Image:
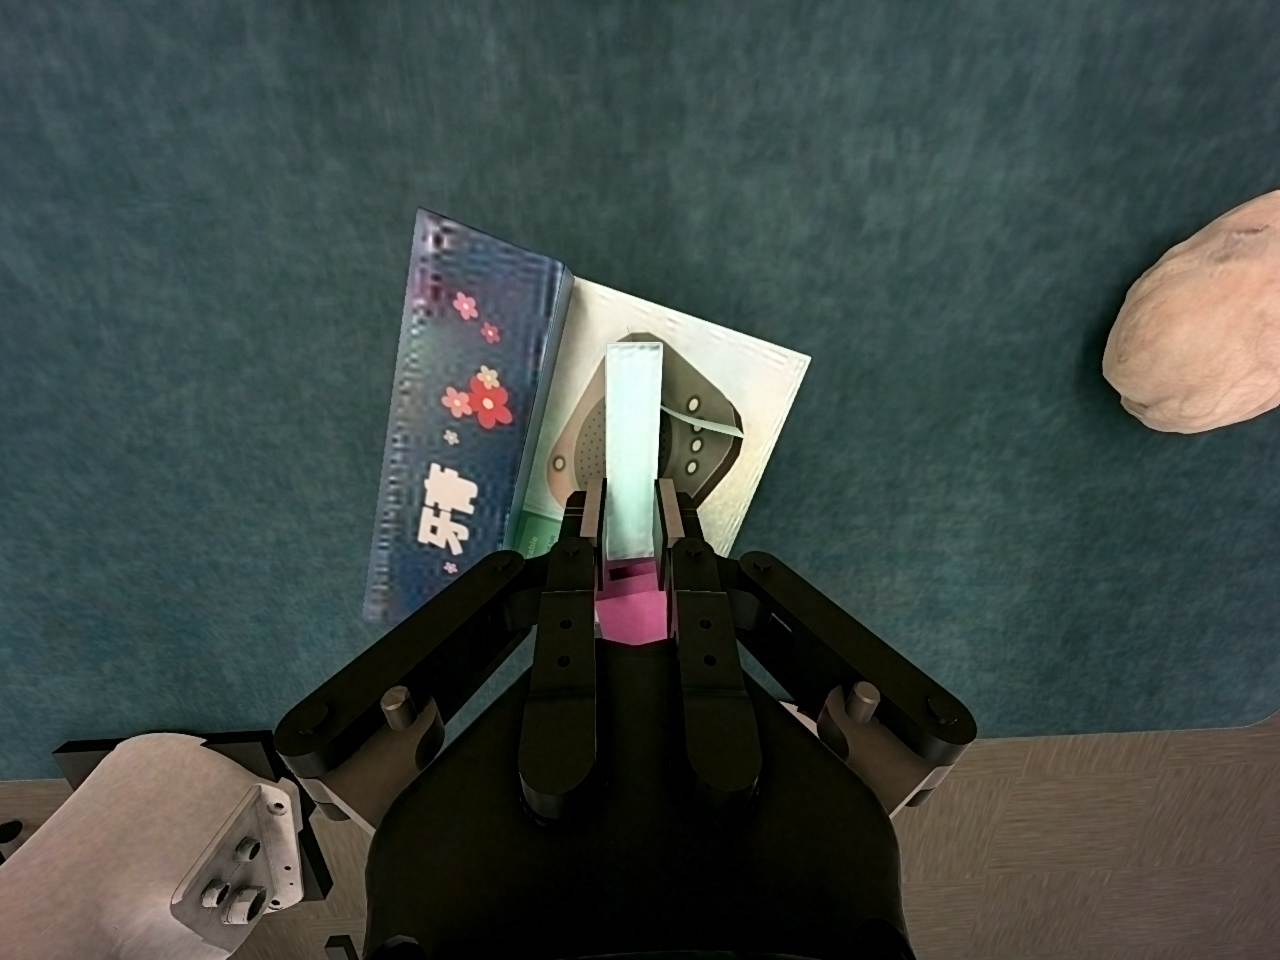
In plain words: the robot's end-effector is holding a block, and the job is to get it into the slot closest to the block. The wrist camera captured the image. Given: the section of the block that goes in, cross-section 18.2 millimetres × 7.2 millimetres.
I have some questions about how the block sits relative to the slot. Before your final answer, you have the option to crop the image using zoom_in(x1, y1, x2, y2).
zoom_in(500, 370, 760, 630)
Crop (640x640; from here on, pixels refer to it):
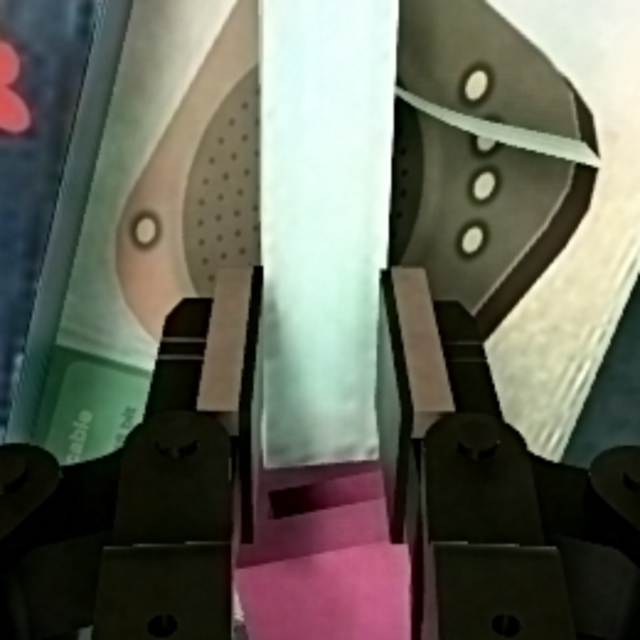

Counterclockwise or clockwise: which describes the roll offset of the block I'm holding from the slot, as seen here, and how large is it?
Counterclockwise, 5°.

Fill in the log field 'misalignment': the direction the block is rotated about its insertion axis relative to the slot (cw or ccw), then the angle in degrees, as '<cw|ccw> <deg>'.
ccw 5

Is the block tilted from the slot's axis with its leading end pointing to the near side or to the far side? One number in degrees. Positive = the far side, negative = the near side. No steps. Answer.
+2

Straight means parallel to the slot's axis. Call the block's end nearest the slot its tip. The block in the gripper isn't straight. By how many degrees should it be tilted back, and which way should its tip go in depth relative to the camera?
2°, tip toward the camera

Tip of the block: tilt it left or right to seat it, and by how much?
Right by 11°

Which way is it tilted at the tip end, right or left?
left

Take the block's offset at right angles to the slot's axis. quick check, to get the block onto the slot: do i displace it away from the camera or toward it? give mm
toward the camera, 2.1 mm
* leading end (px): (319, 456)
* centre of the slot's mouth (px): (328, 494)
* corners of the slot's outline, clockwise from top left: (267, 492), (386, 469), (391, 496), (267, 520)
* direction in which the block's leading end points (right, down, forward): [-0.02, 0.94, 0.33]
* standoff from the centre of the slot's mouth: 5.9 mm
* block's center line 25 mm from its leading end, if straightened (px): (287, 311)
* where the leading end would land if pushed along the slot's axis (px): (326, 488)
